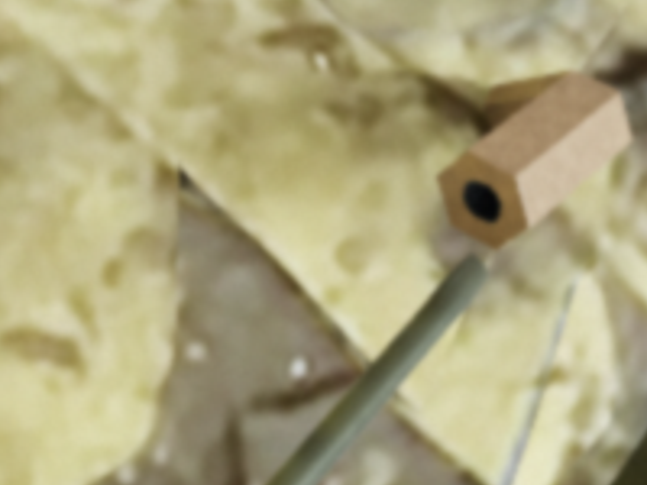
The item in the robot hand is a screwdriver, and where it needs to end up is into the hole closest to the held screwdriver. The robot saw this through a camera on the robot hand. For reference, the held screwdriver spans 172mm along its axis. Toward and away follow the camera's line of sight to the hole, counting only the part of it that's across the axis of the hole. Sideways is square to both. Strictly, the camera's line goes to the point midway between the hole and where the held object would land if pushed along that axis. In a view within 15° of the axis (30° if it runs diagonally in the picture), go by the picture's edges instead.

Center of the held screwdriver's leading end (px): [480, 264]
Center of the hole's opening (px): [481, 201]
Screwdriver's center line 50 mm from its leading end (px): [292, 483]
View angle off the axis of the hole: 44°
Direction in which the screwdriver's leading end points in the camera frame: [0.60, -0.54, 0.59]
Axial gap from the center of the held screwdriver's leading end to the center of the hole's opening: 10 mm
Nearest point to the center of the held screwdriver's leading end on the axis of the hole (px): [445, 231]
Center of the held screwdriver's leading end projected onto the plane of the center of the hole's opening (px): [516, 233]
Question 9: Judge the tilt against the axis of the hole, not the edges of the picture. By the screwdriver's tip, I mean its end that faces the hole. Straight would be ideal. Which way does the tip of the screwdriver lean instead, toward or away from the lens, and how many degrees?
Away from the lens, 2°
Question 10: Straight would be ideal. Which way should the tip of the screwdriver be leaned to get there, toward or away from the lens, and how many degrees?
Toward the lens, 2°
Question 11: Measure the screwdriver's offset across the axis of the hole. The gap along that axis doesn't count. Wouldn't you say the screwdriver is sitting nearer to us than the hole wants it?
Yes
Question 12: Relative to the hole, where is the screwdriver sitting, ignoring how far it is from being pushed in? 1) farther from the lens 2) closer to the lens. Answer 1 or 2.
2
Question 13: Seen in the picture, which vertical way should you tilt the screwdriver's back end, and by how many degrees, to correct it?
Up, 6°
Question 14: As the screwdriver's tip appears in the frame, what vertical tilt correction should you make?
Tip tilted down
